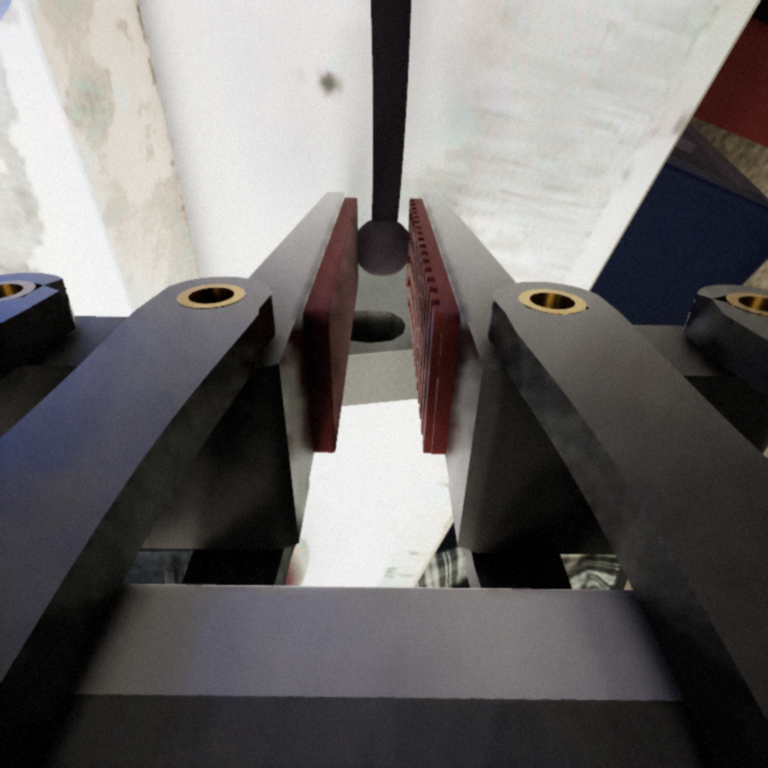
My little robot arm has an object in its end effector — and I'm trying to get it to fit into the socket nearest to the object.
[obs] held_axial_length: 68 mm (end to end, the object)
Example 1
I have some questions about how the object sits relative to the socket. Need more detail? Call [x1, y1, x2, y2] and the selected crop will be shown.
[170, 0, 630, 460]
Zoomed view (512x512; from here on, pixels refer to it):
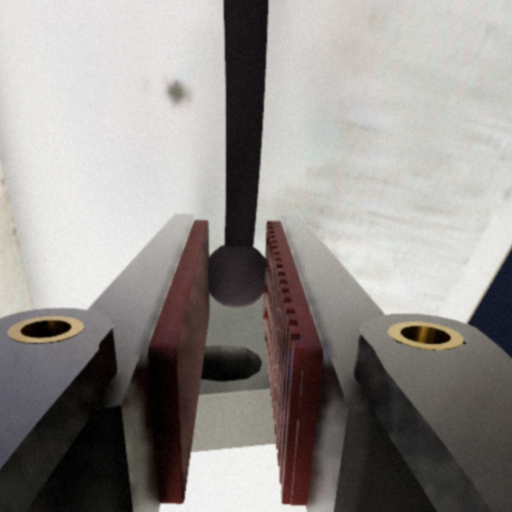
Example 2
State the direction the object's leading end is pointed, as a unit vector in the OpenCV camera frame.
[-0.01, 0.80, 0.60]
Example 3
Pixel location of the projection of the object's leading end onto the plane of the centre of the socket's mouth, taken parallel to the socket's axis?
x=236, y=355
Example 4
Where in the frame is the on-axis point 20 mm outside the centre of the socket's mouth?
x=221, y=286
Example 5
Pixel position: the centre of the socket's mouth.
x=222, y=362
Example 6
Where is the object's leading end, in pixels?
x=236, y=306
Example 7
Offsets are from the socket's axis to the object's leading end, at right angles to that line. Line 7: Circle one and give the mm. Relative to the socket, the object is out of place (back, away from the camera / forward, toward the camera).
Back, away from the camera, 3.1 mm
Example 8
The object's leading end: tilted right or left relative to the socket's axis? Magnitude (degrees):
0°
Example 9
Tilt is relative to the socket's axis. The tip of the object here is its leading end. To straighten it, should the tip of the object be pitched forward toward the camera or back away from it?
The tip should be pitched back away from the camera.
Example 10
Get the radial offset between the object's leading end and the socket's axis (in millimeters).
4.6 mm
